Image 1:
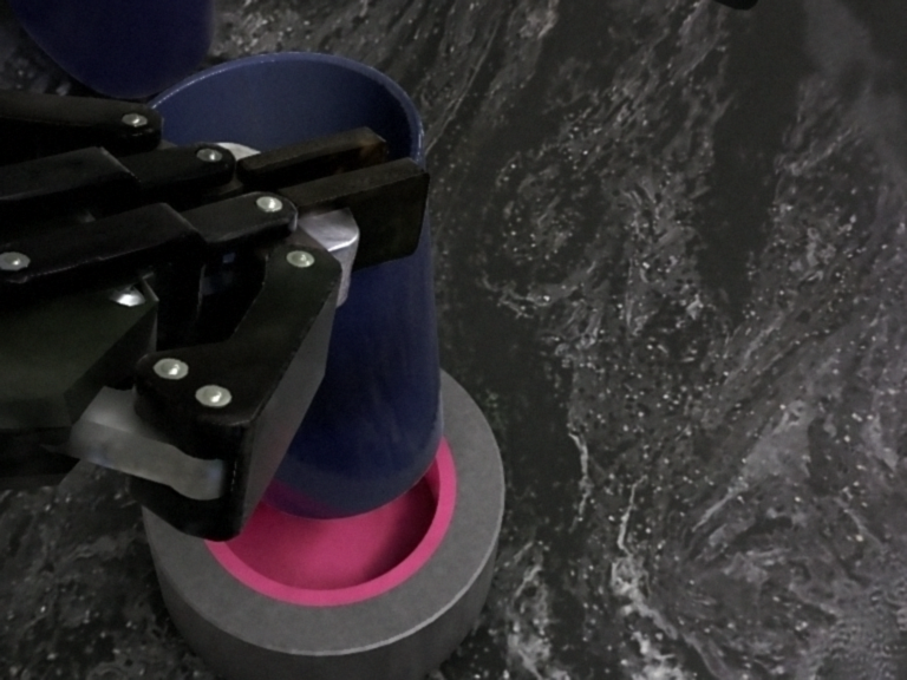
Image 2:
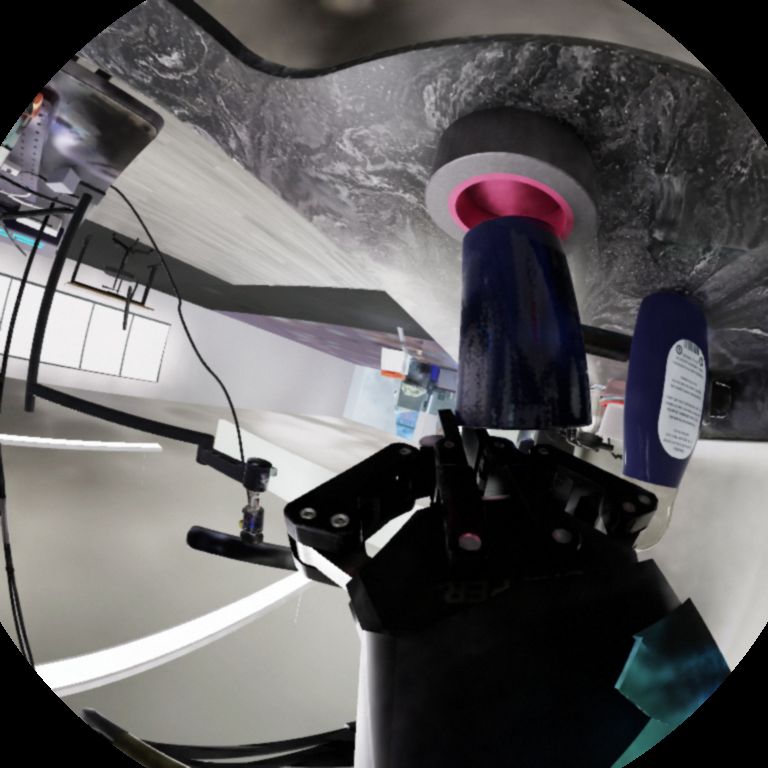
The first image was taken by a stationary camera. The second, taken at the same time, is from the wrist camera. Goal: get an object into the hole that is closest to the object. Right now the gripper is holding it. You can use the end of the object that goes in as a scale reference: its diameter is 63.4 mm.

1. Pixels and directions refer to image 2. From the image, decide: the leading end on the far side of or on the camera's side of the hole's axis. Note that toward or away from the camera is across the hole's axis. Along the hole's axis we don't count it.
far side
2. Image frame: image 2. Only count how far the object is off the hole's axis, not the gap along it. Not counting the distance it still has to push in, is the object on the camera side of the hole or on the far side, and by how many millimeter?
On the far side, 10 mm.
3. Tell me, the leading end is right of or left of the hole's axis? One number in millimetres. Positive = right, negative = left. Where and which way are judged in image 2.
+2
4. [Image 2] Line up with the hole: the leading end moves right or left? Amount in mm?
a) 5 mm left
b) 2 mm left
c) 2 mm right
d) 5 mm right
b
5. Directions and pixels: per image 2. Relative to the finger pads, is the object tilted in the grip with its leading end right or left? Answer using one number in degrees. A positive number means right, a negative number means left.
-2
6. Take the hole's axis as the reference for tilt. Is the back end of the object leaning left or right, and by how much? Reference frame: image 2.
Right, 14°
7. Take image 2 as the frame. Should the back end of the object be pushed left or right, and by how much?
Left, 14°
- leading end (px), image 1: (339, 436)
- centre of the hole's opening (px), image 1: (324, 482)
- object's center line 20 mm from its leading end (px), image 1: (326, 391)
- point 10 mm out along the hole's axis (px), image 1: (323, 466)
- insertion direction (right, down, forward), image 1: [-0.05, 0.53, 0.84]
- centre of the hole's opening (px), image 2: (510, 217)
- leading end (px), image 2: (511, 240)
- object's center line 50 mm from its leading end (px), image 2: (520, 319)
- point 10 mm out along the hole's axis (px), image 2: (508, 230)
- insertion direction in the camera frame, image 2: [0.25, -0.97, 0.03]
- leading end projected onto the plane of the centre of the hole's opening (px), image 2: (512, 227)
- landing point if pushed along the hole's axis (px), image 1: (339, 453)
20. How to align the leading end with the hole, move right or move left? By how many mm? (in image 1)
left, 5 mm
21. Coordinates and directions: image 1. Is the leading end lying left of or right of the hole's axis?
right
